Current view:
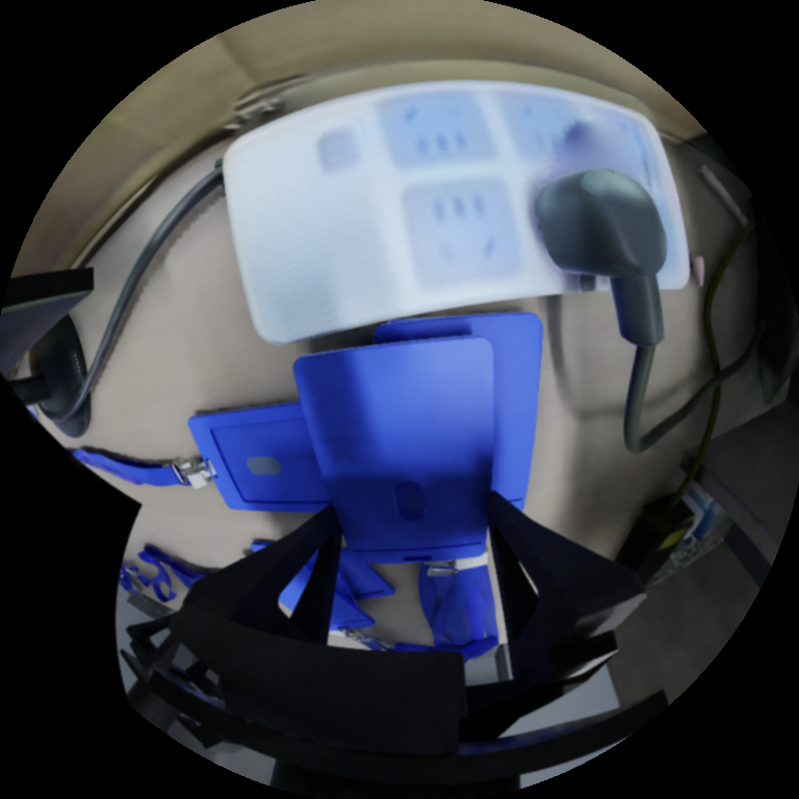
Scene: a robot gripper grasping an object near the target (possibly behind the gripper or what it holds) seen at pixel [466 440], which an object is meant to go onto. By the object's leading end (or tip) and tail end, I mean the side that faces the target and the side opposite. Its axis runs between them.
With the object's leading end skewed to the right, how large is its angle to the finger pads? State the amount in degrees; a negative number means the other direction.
-1
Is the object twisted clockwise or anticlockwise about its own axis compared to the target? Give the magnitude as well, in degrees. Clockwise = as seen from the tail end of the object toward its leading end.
0 degrees
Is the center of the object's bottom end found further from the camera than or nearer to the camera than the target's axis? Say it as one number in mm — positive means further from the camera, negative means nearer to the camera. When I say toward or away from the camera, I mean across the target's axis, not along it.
2.6
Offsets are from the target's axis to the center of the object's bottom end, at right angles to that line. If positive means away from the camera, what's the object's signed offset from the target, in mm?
+2.6 mm
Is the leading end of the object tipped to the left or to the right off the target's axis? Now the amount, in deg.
1 degree right
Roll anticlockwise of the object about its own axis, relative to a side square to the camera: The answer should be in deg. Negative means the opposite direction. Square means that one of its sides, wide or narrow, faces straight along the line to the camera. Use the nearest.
8
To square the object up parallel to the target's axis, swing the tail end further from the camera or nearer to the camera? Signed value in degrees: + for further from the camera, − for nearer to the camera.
1
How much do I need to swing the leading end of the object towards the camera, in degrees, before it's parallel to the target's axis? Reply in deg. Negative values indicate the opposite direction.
1
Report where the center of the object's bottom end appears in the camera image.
(407, 477)
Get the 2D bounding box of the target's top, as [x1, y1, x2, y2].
[370, 311, 541, 529]
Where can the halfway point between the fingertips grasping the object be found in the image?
(411, 510)
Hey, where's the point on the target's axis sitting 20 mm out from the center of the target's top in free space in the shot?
(474, 466)
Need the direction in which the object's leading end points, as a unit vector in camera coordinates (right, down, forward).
[0.05, -0.37, 0.93]
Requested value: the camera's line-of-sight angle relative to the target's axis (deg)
32
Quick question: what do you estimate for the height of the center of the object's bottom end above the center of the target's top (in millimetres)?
16.9
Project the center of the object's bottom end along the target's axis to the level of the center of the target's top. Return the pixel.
(407, 455)
